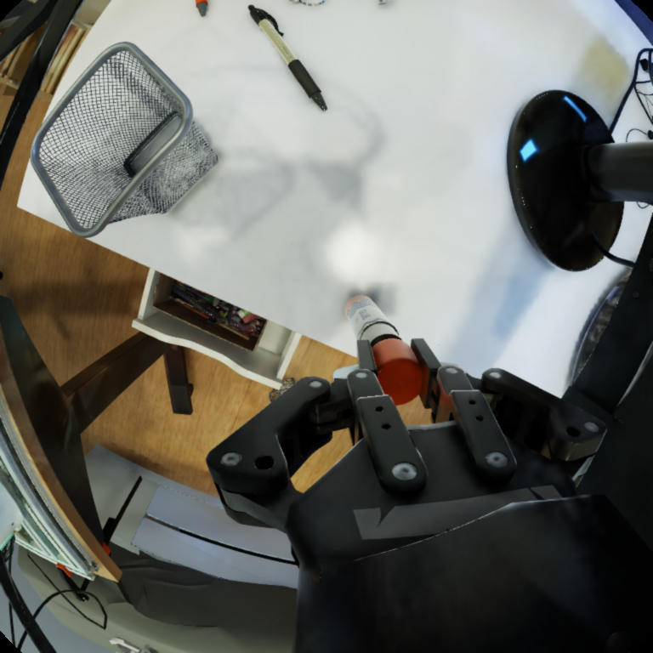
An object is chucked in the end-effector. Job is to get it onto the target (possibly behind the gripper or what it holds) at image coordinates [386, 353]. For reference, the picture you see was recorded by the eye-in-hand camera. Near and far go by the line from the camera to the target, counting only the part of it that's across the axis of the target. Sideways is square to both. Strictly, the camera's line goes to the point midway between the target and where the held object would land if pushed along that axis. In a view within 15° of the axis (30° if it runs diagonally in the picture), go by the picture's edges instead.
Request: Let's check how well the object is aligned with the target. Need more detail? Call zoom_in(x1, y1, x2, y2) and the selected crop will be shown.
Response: zoom_in(340, 300, 440, 400)
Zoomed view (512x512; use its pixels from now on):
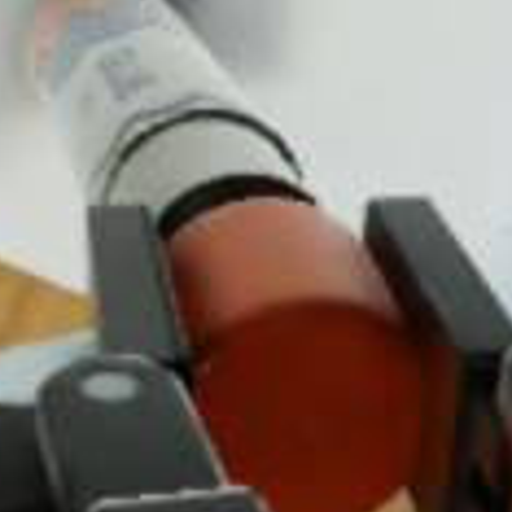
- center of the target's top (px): [238, 272]
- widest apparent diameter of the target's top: 210 px
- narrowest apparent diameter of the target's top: 185 px
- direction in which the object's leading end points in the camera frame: [0.02, -0.34, 0.94]
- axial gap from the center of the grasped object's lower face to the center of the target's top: 8.2 mm
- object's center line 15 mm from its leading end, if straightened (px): [294, 376]
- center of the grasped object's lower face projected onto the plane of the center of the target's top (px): [241, 284]
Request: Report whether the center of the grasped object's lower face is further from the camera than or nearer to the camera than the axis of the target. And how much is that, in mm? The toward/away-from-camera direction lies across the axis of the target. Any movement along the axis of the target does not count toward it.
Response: 1.5 mm further
